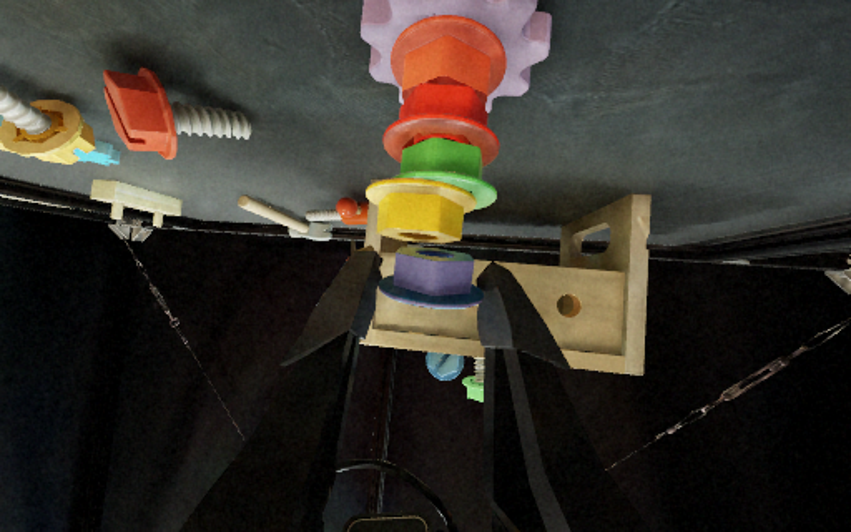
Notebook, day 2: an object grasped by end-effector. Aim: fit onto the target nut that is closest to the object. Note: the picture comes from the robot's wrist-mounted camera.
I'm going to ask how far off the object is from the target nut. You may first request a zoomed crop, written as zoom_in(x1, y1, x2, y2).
zoom_in(340, 160, 560, 380)
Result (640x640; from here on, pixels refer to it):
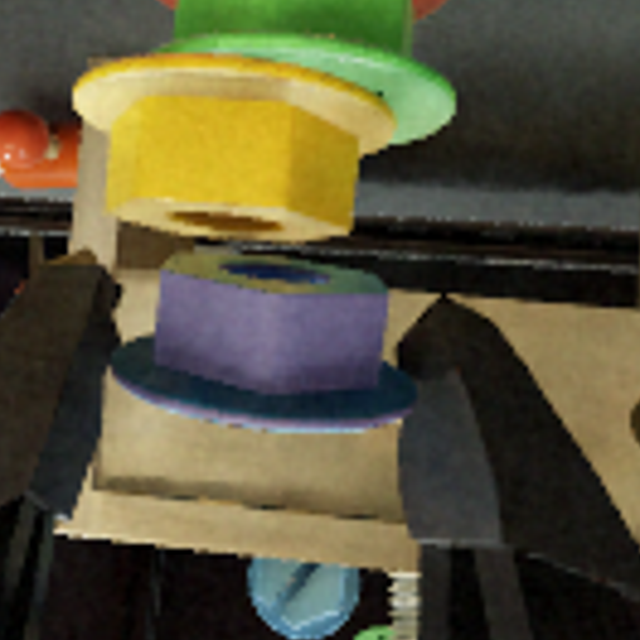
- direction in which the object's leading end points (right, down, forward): [0.11, -0.97, -0.20]
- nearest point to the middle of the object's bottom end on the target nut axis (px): x=221, y=264
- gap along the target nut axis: 4.4 mm
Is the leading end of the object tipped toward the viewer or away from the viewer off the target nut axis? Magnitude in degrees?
toward, 14°
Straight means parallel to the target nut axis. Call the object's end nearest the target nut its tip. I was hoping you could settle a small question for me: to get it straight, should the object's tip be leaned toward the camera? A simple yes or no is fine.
No
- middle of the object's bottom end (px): x=275, y=271
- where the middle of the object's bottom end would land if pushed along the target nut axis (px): x=278, y=232
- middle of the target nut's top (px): x=225, y=223
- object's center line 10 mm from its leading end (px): x=265, y=357
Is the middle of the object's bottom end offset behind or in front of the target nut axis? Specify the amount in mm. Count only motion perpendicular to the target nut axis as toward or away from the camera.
Unclear from this view: somewhere between 7.0 mm in front and 8.0 mm behind. I'd look again from closer, or from another side.
